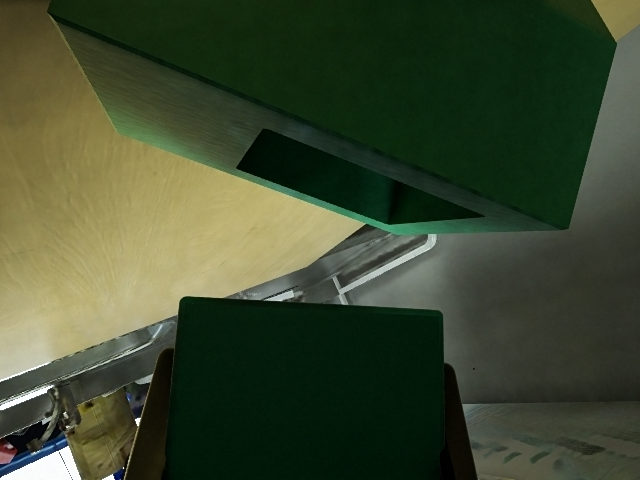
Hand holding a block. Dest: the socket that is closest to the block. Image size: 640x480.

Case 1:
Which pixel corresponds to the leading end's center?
[304, 309]

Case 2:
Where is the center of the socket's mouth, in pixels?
[342, 188]

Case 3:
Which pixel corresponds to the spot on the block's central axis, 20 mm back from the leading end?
[300, 396]

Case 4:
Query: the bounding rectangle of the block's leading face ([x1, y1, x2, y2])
[179, 294, 447, 318]

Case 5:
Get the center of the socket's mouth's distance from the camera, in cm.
12.2 cm

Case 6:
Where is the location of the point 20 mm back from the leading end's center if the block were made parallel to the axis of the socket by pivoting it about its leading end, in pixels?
[279, 391]

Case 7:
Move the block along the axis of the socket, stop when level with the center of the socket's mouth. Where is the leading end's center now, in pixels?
[343, 184]

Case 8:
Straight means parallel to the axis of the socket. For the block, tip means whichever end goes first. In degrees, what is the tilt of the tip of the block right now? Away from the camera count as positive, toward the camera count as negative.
+7°

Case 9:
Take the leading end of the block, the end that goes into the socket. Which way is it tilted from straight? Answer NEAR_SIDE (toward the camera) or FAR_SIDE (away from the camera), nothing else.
FAR_SIDE

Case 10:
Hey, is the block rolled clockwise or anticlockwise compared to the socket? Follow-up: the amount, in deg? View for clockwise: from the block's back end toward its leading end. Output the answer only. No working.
Anticlockwise, 11 degrees

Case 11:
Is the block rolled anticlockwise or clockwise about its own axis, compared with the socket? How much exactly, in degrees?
Anticlockwise, 11 degrees

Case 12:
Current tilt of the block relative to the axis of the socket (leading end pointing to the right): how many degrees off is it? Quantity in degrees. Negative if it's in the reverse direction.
-14

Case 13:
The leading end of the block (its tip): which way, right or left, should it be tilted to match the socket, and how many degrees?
Right, 14°

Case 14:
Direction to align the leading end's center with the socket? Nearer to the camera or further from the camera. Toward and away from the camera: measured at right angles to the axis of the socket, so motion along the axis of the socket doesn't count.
Further

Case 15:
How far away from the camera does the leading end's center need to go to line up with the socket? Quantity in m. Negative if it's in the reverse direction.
0.0054
